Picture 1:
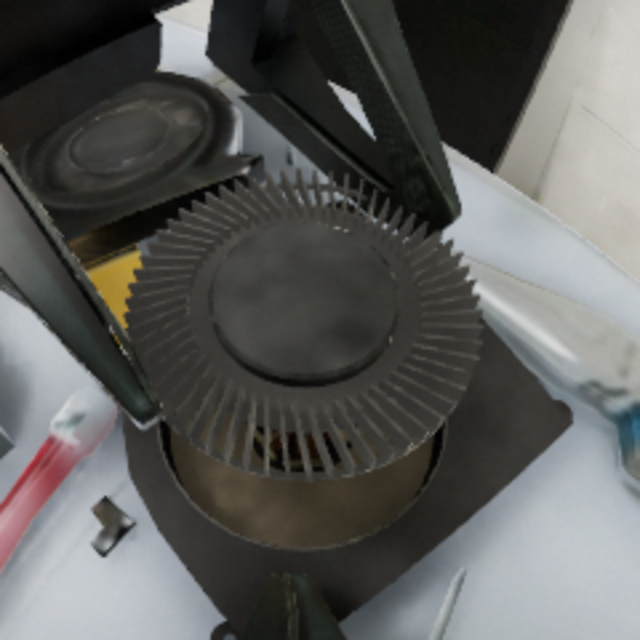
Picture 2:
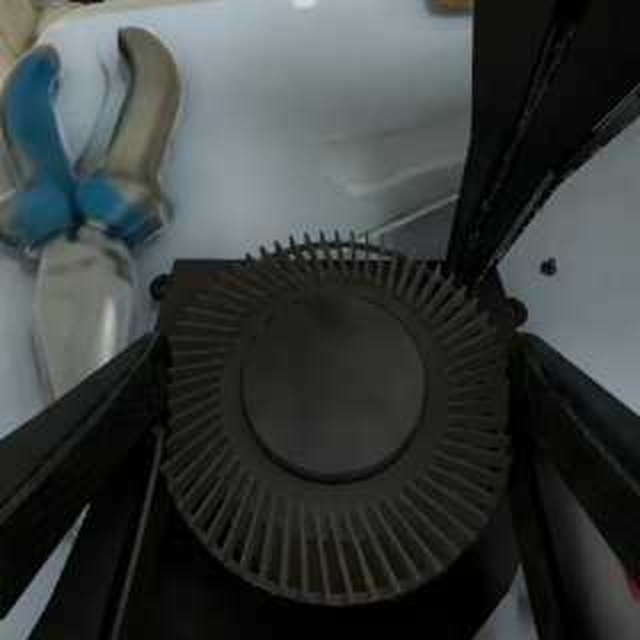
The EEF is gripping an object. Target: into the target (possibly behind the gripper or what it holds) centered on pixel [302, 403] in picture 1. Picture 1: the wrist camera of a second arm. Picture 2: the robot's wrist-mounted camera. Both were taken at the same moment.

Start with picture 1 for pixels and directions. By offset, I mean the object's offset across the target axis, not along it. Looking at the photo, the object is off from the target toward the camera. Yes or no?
No

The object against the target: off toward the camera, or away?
away

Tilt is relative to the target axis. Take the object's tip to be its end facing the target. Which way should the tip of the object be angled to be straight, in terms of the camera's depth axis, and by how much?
Toward the camera, 2°
